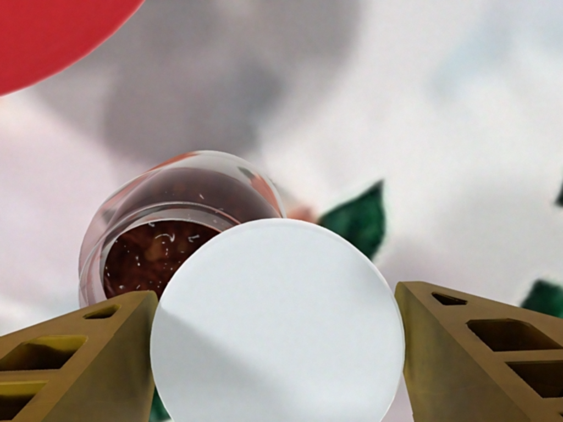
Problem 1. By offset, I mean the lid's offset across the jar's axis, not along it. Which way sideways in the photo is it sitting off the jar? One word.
right

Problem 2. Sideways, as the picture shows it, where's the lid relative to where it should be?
Too far right

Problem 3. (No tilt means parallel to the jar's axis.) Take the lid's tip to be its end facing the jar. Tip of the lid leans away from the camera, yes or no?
Yes

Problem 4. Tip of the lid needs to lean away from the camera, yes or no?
No

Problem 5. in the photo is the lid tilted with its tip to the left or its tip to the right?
right

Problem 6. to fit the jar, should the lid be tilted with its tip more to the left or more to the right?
left

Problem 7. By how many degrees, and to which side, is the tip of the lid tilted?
4° to the right
